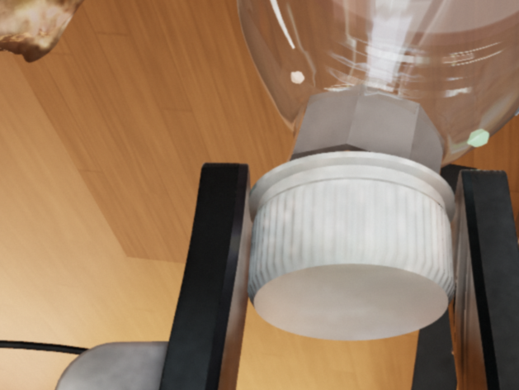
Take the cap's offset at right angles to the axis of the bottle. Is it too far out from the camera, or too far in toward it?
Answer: Too far in toward the camera, 2.9 mm.
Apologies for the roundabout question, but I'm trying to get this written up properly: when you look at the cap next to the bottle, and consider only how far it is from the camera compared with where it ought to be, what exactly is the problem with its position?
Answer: It's too close to the camera
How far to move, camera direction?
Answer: 2.9 mm away from the camera.
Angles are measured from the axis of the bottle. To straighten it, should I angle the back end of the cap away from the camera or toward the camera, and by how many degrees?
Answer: Toward the camera, 3 degrees
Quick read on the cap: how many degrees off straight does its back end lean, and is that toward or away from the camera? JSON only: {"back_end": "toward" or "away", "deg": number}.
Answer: {"back_end": "away", "deg": 3}
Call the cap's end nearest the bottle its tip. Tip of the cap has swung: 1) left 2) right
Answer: 1
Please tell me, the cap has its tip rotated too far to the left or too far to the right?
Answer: Too far to the left.
